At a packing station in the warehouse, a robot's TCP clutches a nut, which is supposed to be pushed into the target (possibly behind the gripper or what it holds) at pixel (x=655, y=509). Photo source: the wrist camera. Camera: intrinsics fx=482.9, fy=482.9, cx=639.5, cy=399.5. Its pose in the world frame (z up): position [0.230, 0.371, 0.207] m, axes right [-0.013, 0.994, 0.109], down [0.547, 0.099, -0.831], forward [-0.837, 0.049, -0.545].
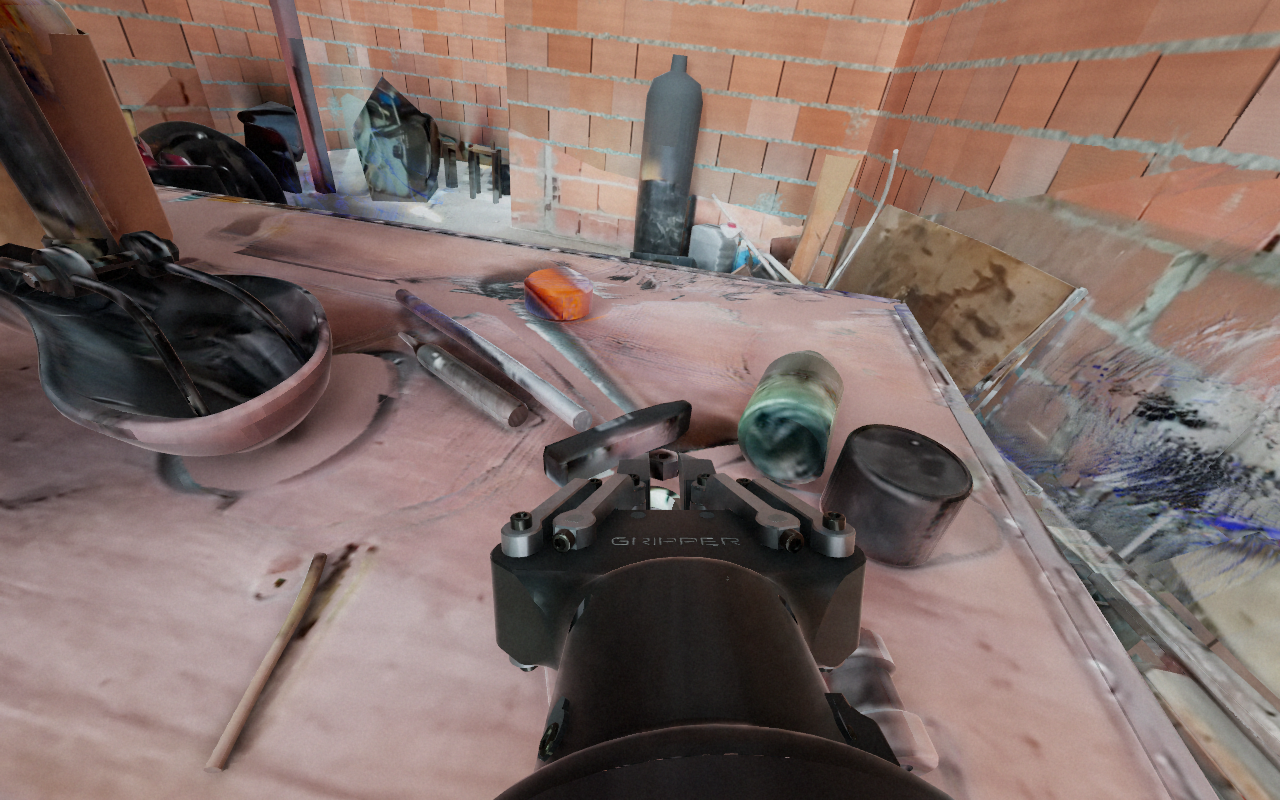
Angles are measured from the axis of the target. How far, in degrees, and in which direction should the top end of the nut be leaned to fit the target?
9° to the right

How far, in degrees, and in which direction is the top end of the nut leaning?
9° to the left

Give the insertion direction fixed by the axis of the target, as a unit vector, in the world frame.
[0.00, 0.00, -1.00]

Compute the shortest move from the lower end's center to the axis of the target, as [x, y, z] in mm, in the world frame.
[-4.6, 0.4, 0.0]

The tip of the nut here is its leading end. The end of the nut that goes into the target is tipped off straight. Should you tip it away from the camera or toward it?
away

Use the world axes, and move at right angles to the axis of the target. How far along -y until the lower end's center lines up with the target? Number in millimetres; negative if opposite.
0

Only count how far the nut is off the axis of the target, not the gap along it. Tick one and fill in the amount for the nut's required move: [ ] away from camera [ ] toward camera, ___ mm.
Away from camera, 5 mm
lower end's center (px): [662, 473]
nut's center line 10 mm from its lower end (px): [662, 455]
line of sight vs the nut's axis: 60°
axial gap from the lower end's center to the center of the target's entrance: 29 mm
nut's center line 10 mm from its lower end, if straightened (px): [665, 457]
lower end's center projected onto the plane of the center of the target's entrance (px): [654, 515]
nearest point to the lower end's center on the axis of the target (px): [662, 467]
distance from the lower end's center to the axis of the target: 5 mm
